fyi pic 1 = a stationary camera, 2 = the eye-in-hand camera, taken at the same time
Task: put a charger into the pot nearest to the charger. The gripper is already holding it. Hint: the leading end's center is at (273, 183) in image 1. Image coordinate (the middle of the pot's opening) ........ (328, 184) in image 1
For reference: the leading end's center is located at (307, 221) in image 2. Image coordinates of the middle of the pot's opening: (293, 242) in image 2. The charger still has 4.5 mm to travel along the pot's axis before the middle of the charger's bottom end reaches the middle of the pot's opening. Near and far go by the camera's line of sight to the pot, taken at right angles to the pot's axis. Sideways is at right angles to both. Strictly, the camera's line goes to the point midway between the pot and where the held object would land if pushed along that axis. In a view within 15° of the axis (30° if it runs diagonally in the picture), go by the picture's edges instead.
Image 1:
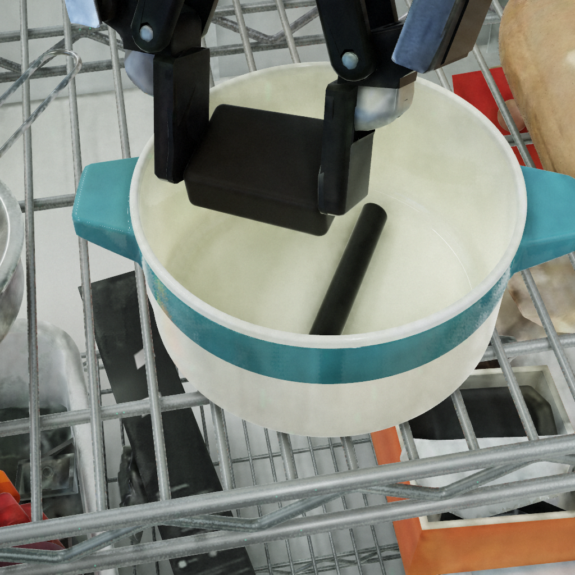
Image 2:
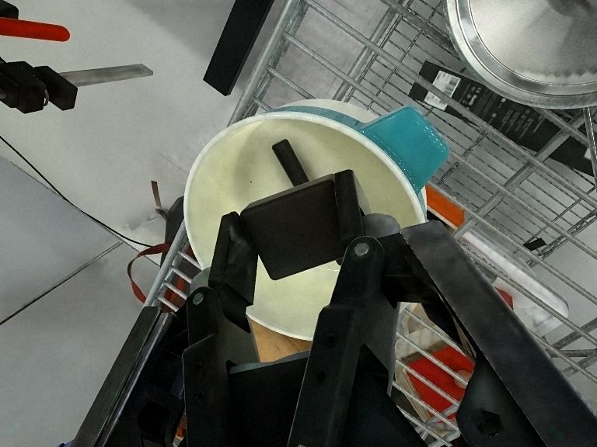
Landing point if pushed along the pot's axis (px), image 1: (274, 193)
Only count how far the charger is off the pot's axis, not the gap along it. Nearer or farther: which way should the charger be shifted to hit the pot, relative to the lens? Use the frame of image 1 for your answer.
Farther
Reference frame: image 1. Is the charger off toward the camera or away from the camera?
toward the camera
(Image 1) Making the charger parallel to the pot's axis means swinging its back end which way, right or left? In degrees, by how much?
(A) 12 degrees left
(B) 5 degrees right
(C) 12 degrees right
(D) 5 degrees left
B
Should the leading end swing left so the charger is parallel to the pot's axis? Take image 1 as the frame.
Yes
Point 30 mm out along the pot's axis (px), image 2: (270, 276)
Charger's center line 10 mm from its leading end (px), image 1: (270, 159)
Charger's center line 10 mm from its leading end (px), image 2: (301, 229)
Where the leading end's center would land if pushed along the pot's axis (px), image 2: (310, 217)
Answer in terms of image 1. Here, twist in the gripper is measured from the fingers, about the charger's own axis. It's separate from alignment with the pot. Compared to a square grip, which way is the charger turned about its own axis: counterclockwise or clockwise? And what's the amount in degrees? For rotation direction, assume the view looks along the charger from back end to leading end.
1 degree counterclockwise
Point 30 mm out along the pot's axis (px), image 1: (330, 110)
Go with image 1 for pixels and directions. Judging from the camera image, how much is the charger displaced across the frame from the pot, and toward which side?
17.1 mm toward the left
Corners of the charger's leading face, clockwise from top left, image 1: (227, 131), (365, 159), (325, 240), (181, 207)
